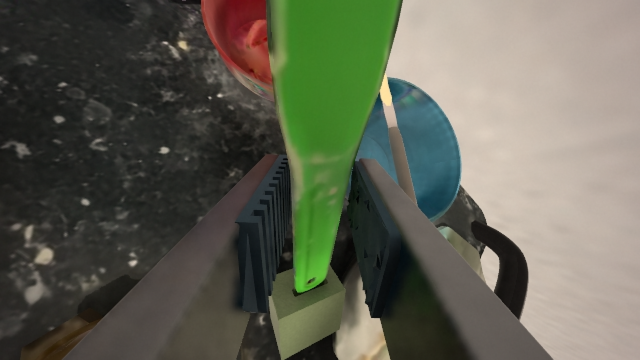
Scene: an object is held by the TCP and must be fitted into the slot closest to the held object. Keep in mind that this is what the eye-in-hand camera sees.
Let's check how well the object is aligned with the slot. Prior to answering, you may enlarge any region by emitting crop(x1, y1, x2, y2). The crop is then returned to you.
crop(220, 200, 380, 360)
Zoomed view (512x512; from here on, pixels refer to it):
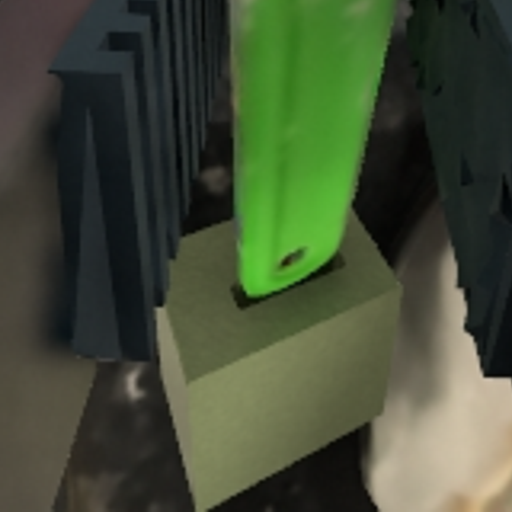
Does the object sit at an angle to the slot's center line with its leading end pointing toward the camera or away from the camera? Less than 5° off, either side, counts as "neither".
Away
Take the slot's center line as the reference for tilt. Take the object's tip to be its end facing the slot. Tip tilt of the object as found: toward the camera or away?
As found, the tip is tilted 14° away from the camera.
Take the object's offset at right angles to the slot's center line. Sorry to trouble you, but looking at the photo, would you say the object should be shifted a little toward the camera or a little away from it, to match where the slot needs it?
away
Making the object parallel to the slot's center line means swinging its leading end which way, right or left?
Right
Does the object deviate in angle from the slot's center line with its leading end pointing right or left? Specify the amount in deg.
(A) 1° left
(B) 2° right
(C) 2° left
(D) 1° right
C
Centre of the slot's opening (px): x=289, y=275
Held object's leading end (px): x=290, y=275
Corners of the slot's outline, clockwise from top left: x=228, y=286, x=335, y=243, x=347, y=265, x=238, y=311
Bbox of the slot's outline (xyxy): [228, 243, 347, 311]
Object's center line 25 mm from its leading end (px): x=297, y=211
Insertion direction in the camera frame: [-0.05, 0.90, 0.44]
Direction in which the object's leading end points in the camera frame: [-0.08, 0.76, 0.64]
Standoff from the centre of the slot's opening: 2.7 mm
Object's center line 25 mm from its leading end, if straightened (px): x=294, y=177
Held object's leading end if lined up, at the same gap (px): x=289, y=266
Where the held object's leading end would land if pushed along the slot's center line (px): x=290, y=285
